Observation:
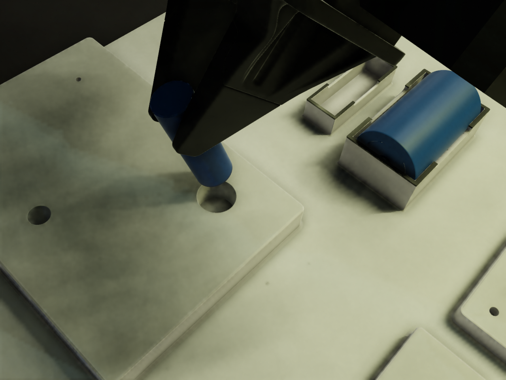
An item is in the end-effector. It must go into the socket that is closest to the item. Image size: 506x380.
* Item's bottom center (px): (214, 170)
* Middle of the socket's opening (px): (216, 195)
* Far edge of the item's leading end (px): (214, 154)
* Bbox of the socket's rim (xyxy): [196, 179, 236, 212]
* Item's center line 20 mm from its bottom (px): (198, 144)
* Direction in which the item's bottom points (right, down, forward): [0.24, 0.48, 0.84]
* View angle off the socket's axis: 33.9°
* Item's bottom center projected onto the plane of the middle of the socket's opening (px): (214, 184)
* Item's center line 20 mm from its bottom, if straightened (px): (214, 140)
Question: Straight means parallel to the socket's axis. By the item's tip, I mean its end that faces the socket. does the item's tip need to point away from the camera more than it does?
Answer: no
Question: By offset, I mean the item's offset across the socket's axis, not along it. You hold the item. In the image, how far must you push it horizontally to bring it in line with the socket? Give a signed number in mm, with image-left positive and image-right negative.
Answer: -1.1 mm
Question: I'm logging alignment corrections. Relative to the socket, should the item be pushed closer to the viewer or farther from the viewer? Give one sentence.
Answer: It should be pushed closer to the viewer.
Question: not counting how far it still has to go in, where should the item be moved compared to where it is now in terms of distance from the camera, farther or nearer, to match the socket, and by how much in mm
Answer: nearer, 6.1 mm
